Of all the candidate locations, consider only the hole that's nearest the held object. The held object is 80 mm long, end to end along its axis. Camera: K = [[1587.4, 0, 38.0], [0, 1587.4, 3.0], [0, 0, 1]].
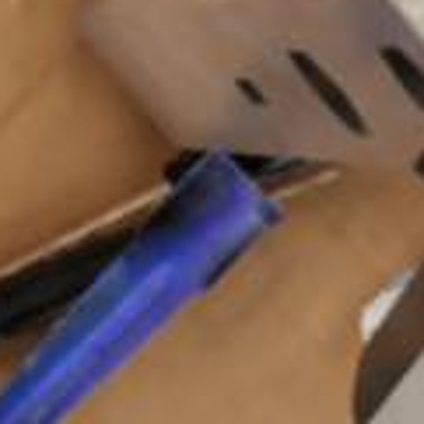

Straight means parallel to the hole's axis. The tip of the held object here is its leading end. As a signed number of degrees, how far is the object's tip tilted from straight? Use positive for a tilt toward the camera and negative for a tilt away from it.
+17°
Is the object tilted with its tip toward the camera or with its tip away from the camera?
It's tilted 17° with its tip toward the camera.
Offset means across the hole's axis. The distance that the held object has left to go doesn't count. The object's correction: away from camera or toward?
Toward the camera.
